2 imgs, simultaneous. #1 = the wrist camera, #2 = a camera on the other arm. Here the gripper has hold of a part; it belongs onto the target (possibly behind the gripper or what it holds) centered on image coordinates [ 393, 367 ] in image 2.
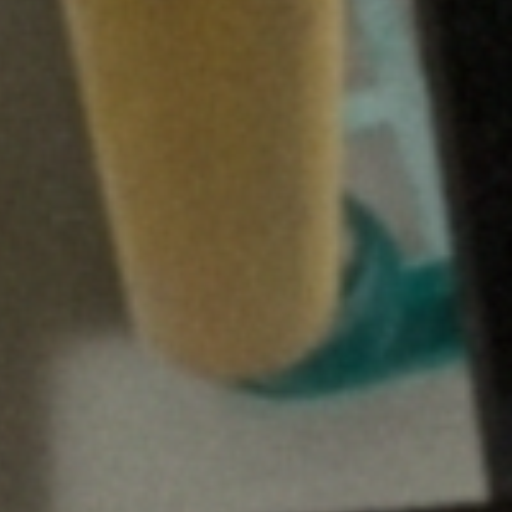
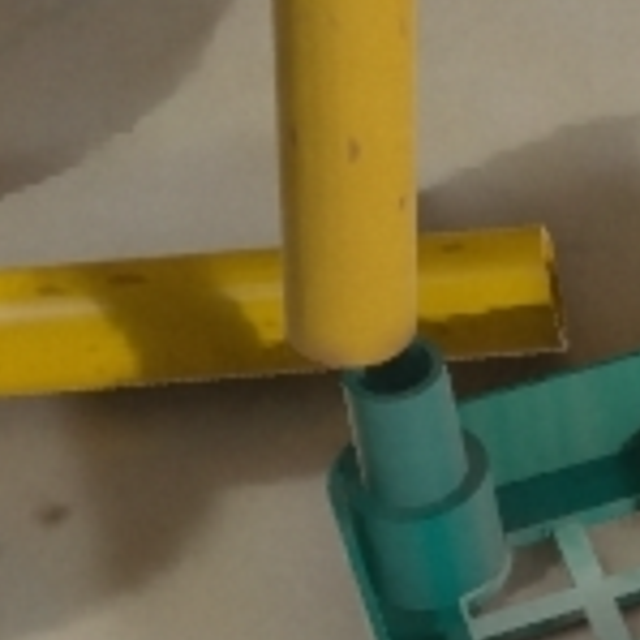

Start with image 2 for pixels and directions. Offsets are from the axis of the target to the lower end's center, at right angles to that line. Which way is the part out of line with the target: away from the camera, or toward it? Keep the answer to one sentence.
It is out of line away from the camera.

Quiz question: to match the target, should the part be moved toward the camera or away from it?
Toward it

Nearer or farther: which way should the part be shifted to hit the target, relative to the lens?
Nearer

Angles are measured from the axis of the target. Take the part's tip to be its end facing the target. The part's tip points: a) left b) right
a

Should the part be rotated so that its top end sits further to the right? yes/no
no

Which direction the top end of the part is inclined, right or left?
It is inclined to the right.

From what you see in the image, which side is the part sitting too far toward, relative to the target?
The left
